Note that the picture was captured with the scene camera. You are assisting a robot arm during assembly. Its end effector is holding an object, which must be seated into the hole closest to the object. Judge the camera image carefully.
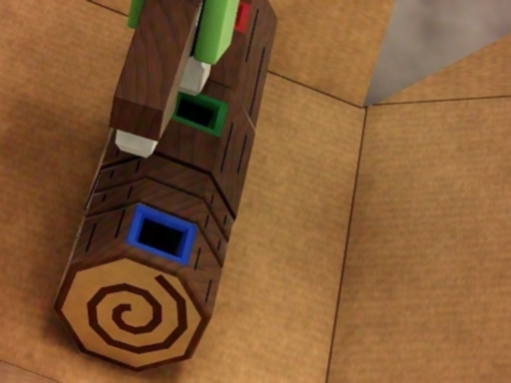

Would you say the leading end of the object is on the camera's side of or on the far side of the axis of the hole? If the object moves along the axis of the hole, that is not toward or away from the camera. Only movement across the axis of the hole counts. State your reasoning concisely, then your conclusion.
Leading end at (187, 86), hole at (196, 110)
Gap along the axis ≈ 6.9 mm
Pushed straight in, it lands at (180, 101)
Its miss has a component of 1.6 px away from the camera
Scale that way ≈ 1.6 px/mm
Offset = 1.6 / 1.6 = 1.0 mm
Final answer: Far side
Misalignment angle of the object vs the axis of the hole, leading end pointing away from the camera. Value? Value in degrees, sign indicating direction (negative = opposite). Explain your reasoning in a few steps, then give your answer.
Leading end at (187, 86)
10 mm back along its center line: (191, 63)
If it were straight, that would be at (196, 64)
The difference has a component of 0.6 px towards the camera
At about 1.57 px/mm, that's 0.6 / 1.57 = 0.4 mm
Its top leans asin(0.4 / 10) = 2° that way, so its leading end points away from the camera
Final answer: 2
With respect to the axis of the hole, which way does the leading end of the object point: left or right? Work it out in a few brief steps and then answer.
Leading end at (187, 86)
10 mm back along its center line: (191, 63)
If it were straight, that would be at (196, 64)
The difference has a component of 5.1 px left
At about 2.88 px/mm, that's 5.1 / 2.88 = 1.8 mm
Its top leans asin(1.8 / 10) = 10° that way, so its leading end points right
Final answer: Right
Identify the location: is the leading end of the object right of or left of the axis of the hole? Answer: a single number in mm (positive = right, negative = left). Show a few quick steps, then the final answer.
Leading end at (187, 86), hole at (196, 110)
Gap along the axis ≈ 6.9 mm
Pushed straight in, it lands at (180, 101)
Its miss has a component of 18.3 px left
Scale that way ≈ 2.83 px/mm
Offset = 18.3 / 2.83 = 6.5 mm
Final answer: -6.5
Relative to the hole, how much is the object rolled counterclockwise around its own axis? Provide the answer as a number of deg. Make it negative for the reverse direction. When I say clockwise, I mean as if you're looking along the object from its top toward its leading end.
-6
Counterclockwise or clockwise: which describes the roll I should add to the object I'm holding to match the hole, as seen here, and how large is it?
Counterclockwise, 6°.
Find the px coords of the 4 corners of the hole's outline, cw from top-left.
(181, 92), (218, 106), (212, 128), (174, 114)
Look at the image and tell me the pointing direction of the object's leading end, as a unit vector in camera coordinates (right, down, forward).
[-0.18, 0.76, 0.62]
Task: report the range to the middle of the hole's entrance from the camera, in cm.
62.7 cm
